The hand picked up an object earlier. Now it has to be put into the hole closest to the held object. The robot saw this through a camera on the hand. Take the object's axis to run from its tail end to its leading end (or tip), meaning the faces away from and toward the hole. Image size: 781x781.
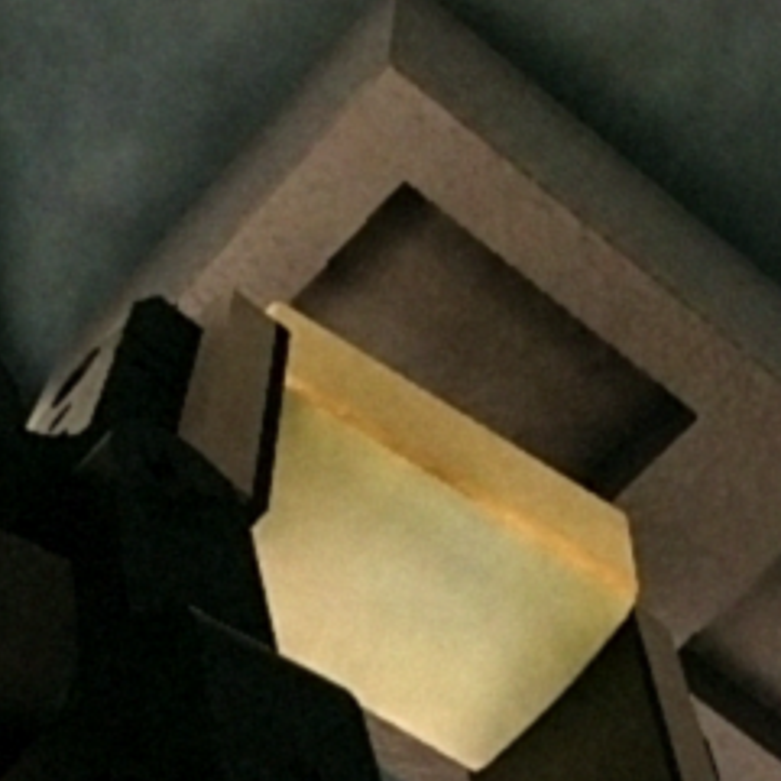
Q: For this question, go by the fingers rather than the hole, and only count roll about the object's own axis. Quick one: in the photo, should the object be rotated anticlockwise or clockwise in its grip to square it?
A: It should be rotated clockwise in its grip.
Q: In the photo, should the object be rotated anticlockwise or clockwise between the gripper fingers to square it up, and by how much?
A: It should be rotated 7° clockwise between the fingers.
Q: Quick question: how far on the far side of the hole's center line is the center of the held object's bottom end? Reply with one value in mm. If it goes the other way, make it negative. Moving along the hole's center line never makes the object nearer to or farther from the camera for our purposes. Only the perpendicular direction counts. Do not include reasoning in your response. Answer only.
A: -0.2
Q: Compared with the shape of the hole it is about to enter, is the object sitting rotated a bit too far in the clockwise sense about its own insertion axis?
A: No
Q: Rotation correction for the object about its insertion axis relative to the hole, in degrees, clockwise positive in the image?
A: +7
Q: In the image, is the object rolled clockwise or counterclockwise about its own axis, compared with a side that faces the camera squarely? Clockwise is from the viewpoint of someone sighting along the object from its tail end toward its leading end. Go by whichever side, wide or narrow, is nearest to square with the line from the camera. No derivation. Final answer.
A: clockwise
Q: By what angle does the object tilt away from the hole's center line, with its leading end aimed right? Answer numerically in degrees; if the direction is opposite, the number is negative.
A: 0
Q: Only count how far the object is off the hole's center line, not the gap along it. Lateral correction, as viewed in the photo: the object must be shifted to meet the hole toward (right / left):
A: Right
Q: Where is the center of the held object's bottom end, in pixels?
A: [385, 492]
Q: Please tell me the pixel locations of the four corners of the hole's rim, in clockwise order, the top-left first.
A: [404, 179], [700, 416], [535, 576], [242, 354]
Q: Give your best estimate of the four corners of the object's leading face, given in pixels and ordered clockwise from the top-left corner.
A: [277, 292], [625, 506], [485, 677], [145, 477]
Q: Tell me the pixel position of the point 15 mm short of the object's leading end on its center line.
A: [377, 580]
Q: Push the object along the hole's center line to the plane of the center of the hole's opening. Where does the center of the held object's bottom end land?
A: [394, 381]
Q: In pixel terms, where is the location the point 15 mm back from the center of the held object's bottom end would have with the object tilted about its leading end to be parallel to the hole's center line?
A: [377, 582]
